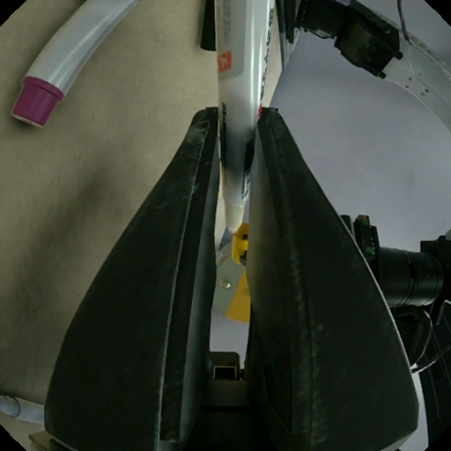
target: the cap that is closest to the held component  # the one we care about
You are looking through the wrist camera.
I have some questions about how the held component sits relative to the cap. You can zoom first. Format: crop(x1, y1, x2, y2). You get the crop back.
crop(180, 160, 280, 260)
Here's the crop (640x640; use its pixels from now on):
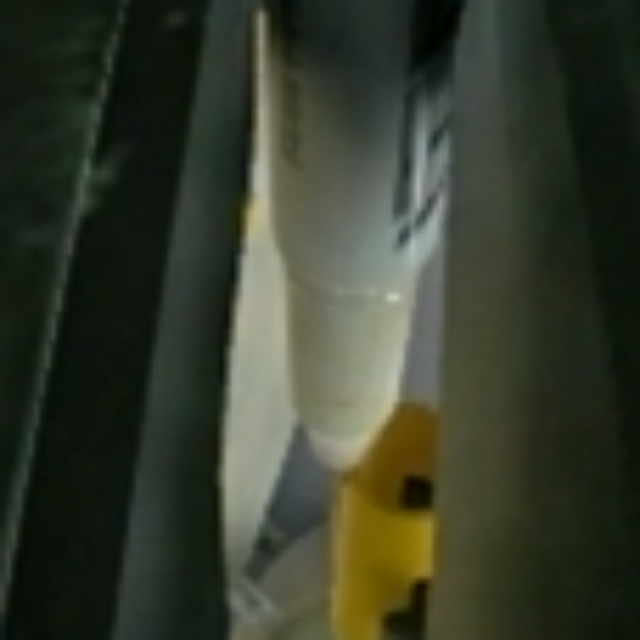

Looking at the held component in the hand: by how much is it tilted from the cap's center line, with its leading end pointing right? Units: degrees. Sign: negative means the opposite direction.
0

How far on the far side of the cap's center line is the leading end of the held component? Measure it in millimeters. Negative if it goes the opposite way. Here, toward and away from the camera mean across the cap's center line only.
-2.0

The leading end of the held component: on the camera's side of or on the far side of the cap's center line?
camera's side

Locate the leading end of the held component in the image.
[337, 468]

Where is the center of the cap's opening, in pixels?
[414, 458]

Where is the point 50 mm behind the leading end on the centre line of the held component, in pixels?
[364, 30]

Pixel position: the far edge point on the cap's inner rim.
[418, 408]

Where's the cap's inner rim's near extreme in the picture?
[409, 511]

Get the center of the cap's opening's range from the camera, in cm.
10.9 cm

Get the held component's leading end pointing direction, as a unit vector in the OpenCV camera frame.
[0.00, 0.46, 0.89]

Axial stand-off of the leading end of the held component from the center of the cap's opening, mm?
0.8 mm

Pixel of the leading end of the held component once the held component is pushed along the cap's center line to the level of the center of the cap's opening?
[337, 472]
